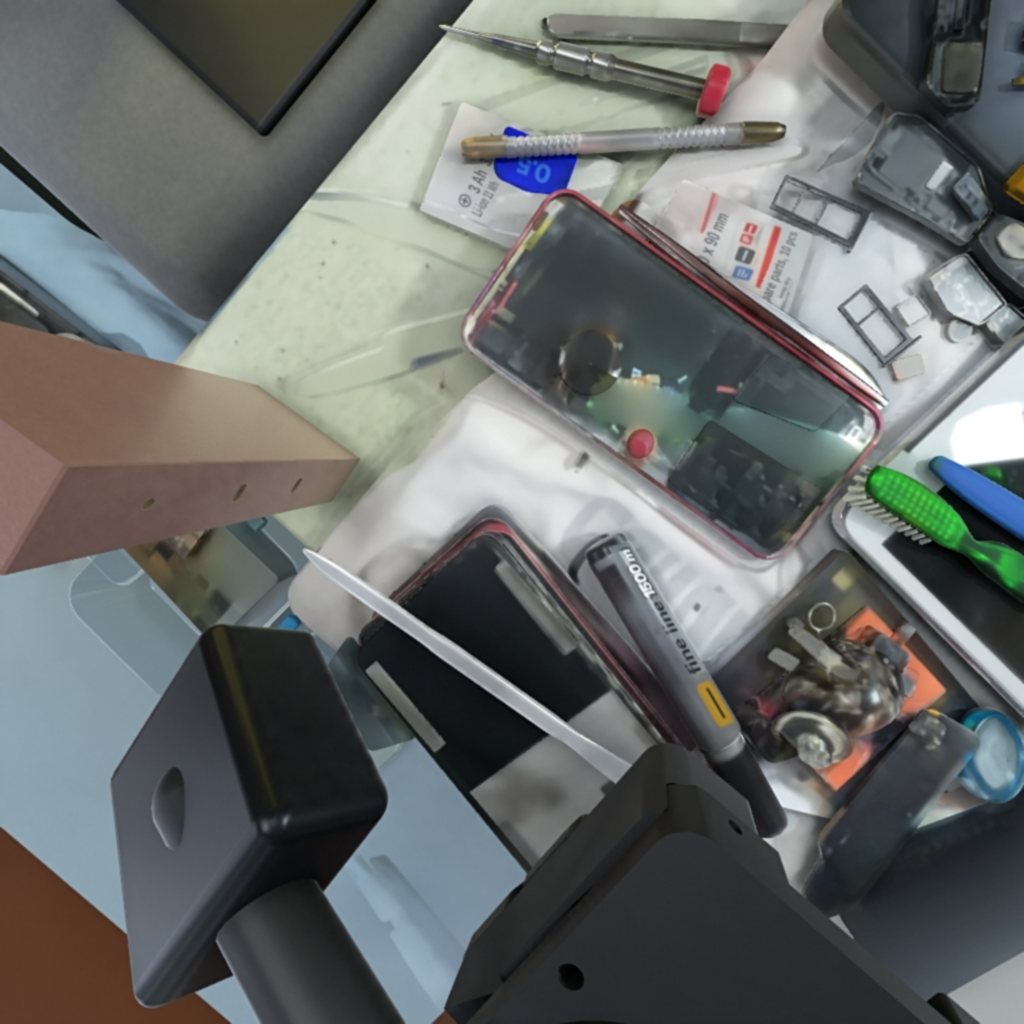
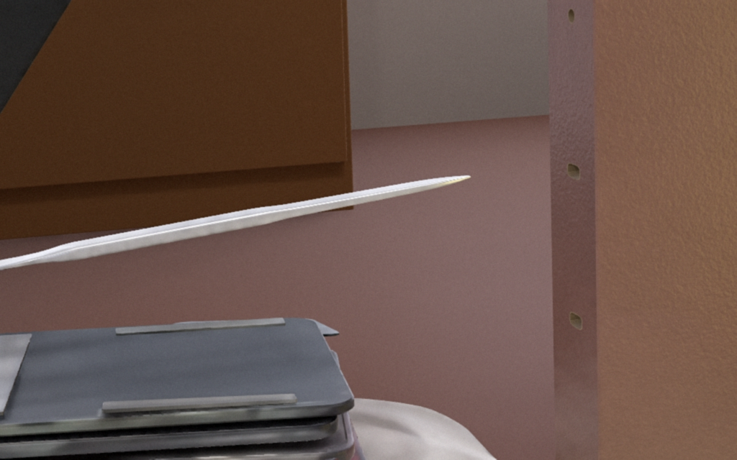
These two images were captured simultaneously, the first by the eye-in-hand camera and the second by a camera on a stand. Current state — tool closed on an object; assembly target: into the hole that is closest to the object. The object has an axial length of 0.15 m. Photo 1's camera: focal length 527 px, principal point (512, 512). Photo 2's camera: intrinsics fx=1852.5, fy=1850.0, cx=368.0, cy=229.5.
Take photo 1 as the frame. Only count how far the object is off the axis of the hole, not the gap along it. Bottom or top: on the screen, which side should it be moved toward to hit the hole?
top
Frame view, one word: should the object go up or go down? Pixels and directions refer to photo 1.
up
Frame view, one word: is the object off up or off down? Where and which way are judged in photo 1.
down
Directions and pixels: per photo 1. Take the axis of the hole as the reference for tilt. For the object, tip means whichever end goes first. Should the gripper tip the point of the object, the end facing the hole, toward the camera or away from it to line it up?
Away from it
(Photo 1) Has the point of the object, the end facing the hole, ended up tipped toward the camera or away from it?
Toward the camera
